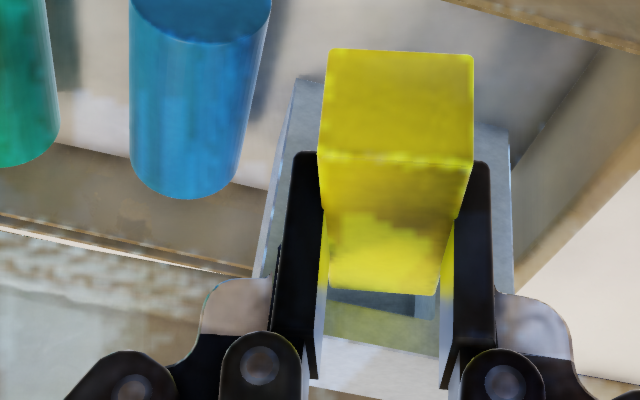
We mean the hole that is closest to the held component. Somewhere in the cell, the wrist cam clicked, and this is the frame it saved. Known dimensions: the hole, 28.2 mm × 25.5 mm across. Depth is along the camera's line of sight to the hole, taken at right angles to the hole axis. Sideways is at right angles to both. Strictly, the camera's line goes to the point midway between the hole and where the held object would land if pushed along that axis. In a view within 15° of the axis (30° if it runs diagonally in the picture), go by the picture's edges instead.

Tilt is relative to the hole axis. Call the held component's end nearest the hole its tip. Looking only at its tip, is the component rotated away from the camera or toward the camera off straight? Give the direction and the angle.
Away from the camera, 13.2°

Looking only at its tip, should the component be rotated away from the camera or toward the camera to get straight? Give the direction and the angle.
Toward the camera, 13.2°

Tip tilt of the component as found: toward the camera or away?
As found, the tip is tilted 13.2° away from the camera.

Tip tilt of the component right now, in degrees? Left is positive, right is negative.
-9.6°

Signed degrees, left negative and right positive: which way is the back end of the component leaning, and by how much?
-9.6°

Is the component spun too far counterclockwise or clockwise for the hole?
Counterclockwise
